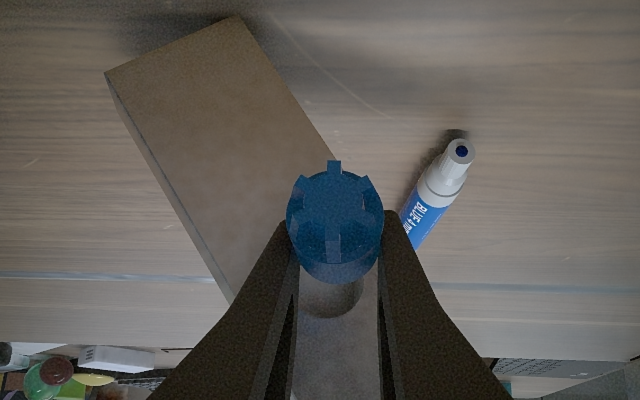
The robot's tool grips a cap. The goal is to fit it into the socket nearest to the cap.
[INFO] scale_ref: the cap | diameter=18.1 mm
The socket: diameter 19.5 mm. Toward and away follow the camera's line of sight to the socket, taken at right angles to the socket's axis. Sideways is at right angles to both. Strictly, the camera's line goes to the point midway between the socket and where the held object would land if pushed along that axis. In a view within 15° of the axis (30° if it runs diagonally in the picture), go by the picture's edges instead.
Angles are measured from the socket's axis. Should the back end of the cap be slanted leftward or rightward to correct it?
It should be slanted rightward.
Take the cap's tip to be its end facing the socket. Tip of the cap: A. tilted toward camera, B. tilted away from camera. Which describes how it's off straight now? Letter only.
B
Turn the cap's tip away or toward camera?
toward
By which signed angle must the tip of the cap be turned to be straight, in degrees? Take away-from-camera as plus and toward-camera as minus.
-6°
